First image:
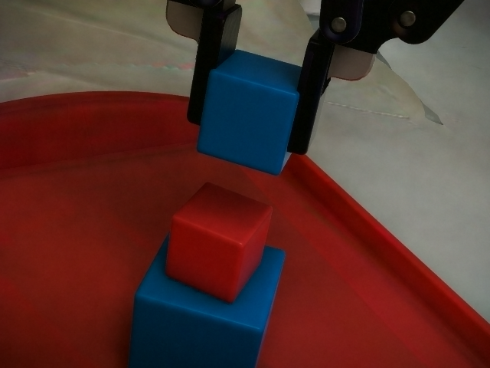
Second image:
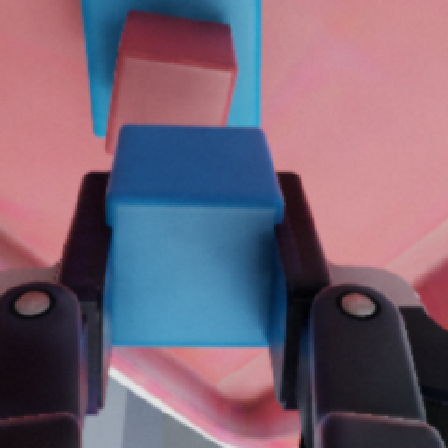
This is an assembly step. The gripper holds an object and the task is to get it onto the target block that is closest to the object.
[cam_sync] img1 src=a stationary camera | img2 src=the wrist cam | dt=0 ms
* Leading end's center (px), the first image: (247, 149)
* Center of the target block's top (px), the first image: (224, 210)
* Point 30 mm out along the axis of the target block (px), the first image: (236, 140)
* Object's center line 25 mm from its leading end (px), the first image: (262, 81)
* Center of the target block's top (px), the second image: (169, 113)
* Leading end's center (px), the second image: (189, 188)
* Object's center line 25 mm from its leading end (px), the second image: (191, 262)
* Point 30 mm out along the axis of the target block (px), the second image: (166, 185)
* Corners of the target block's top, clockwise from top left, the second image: (117, 50), (239, 68), (217, 171), (102, 156)
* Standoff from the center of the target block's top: 28.9 mm
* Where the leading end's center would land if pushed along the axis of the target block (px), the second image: (189, 118)
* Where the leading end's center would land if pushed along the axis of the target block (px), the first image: (235, 216)
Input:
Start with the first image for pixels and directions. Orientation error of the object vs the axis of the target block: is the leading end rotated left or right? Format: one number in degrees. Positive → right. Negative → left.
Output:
-1
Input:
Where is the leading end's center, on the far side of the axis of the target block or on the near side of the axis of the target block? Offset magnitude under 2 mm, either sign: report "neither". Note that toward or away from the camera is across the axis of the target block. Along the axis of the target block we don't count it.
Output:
Near side
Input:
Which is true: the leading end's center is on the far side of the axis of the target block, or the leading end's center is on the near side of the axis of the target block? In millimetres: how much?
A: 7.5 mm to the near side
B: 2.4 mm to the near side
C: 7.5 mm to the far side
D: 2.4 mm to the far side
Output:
B
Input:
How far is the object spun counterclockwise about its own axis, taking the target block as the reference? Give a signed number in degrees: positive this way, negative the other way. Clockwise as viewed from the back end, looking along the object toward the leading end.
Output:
7
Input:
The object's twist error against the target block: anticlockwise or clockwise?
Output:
The twist error is anticlockwise.
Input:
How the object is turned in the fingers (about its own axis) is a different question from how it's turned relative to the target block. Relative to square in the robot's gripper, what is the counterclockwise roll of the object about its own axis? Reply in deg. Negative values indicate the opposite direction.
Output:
-1
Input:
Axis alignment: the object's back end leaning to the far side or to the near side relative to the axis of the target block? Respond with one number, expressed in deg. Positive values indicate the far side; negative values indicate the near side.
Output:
5
